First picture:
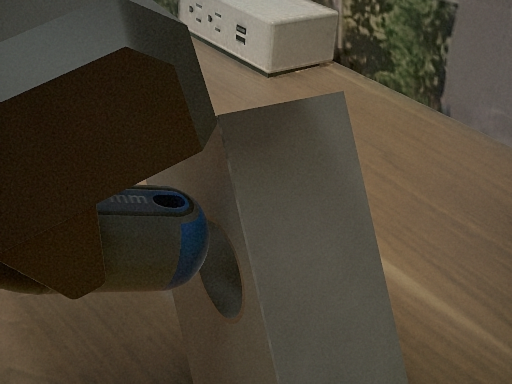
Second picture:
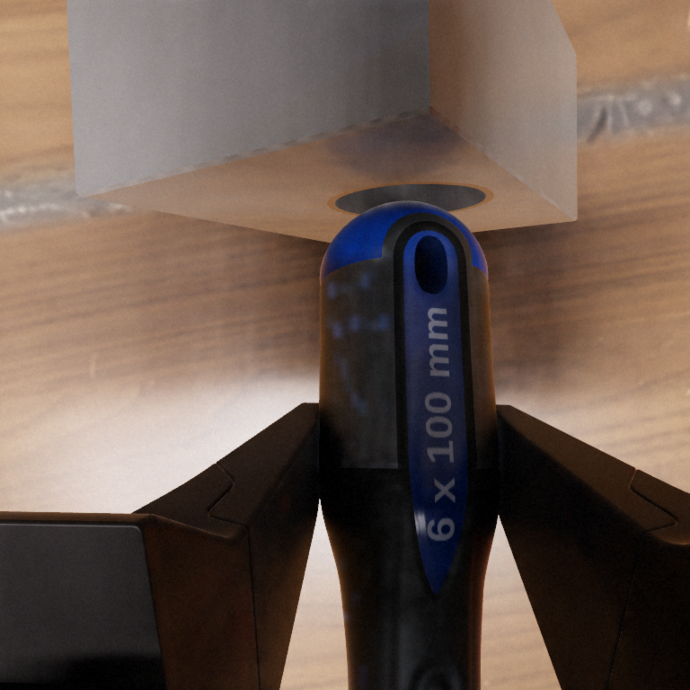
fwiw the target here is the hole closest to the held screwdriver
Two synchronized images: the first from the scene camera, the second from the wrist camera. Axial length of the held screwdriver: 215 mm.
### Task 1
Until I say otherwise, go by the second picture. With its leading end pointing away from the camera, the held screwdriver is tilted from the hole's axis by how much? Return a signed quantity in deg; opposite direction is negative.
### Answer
16
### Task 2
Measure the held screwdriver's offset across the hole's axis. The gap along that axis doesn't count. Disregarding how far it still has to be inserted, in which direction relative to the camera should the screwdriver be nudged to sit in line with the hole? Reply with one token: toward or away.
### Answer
away
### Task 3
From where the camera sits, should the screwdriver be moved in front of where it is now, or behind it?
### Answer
behind
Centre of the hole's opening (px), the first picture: (217, 269)
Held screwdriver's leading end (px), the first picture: (199, 238)
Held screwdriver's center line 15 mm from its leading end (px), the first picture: (159, 238)
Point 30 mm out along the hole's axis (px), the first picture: (135, 294)
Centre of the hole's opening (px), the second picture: (409, 202)
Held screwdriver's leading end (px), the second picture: (401, 215)
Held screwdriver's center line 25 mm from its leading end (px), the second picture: (404, 329)
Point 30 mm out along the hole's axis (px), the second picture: (411, 330)
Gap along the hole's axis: 5.3 mm
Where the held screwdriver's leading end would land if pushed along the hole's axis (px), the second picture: (400, 189)
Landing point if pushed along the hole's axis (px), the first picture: (214, 234)
